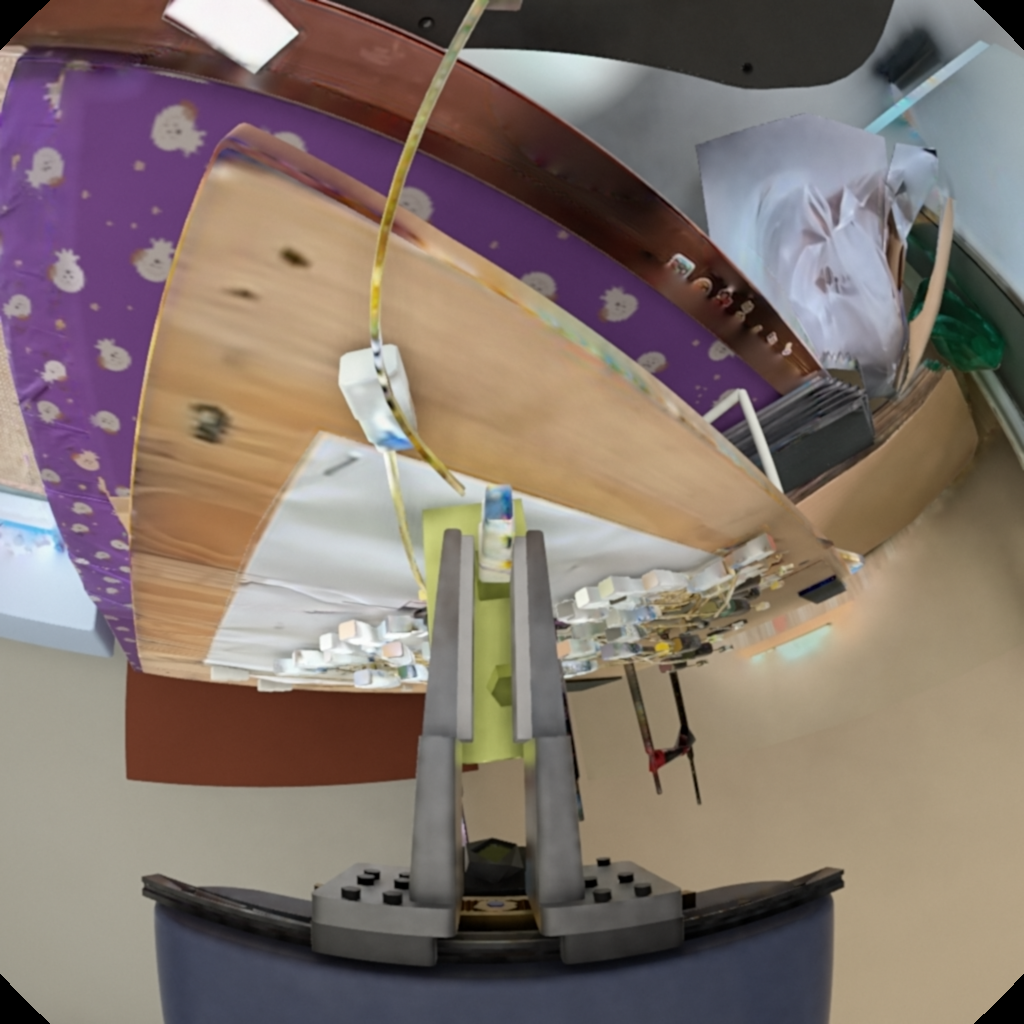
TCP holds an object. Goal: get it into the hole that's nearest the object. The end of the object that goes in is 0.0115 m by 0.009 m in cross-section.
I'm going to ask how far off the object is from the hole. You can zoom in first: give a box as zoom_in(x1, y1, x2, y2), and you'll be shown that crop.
zoom_in(430, 460, 620, 650)
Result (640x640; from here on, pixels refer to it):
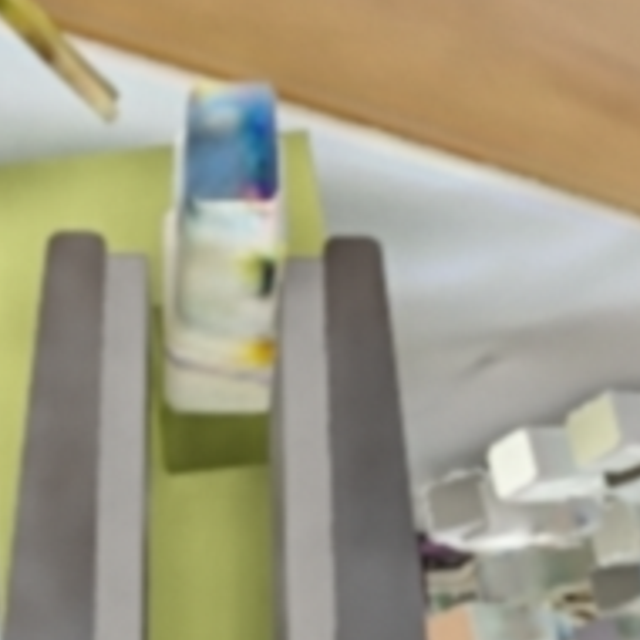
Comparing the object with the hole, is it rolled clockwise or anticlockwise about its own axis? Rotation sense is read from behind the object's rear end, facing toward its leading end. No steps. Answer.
Clockwise
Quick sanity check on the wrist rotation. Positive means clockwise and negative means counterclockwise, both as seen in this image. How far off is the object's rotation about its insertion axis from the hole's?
5°
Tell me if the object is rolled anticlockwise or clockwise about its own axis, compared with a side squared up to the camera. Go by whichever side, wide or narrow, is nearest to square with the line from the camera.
Anticlockwise
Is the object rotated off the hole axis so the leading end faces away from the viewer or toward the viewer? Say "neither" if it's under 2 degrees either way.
Toward
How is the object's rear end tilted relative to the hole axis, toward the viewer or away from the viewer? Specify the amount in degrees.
4 degrees away
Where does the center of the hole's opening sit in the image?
[222, 381]
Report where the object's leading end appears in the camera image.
[218, 351]
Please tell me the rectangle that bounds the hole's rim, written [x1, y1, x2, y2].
[137, 289, 312, 477]
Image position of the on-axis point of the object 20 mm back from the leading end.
[227, 224]
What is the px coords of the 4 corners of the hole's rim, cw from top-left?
[137, 307], [287, 289], [312, 458], [154, 477]
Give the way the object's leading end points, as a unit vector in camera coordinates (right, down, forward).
[-0.06, 0.55, 0.83]
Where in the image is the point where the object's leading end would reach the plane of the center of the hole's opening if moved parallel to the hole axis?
[221, 381]
